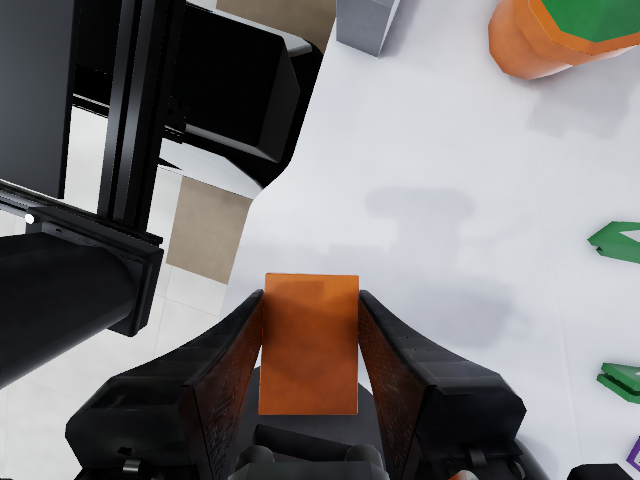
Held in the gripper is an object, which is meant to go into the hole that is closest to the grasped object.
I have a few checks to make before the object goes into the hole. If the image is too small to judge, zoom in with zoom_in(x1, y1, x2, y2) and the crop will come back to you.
zoom_in(150, 120, 510, 480)
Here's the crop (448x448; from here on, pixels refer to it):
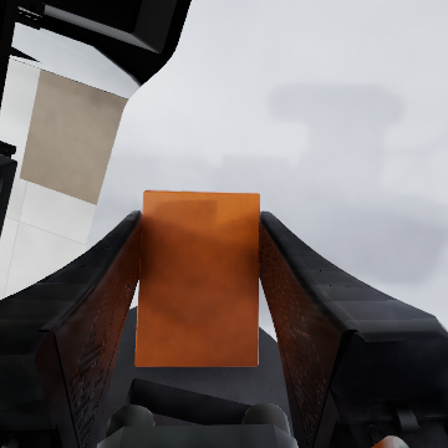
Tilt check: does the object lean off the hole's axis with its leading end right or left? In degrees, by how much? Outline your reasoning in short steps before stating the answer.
Leading end at (197, 360)
50 mm back along its center line: (200, 237)
If it were straight, that would be at (219, 254)
The difference has a component of 23.4 px left
At about 2.46 px/mm, that's 23.4 / 2.46 = 9.5 mm
Its back end leans asin(9.5 / 50) = 11° that way, so its leading end points right
Final answer: right, 11°
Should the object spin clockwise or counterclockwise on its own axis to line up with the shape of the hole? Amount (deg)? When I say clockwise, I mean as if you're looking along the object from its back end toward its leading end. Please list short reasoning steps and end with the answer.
Across its leading end, its midline runs from (136, 361) to (256, 360)
Matched to the hole, that would run from (138, 357) to (257, 364)
So it's rolled about 5° counterclockwise
Final answer: clockwise, 5°
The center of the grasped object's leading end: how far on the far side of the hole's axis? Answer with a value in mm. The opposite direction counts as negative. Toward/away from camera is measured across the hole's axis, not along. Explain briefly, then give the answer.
Leading end at (197, 360), hole at (191, 406)
Gap along the axis ≈ 13.8 mm
Pushed straight in, it lands at (191, 387)
Its miss has a component of 17.9 px farther from the camera
Scale that way ≈ 2.69 px/mm
Offset = 17.9 / 2.69 = 6.7 mm
Final answer: +6.7
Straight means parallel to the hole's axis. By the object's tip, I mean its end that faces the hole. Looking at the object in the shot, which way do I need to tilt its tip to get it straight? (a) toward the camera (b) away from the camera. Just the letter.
b
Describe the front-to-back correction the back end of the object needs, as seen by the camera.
Leaning toward the camera
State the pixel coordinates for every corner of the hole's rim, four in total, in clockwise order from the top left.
(133, 377), (255, 406), (258, 438), (123, 405)
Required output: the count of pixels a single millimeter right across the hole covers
2.5
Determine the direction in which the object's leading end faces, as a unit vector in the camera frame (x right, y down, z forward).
[-0.03, 1.00, -0.09]
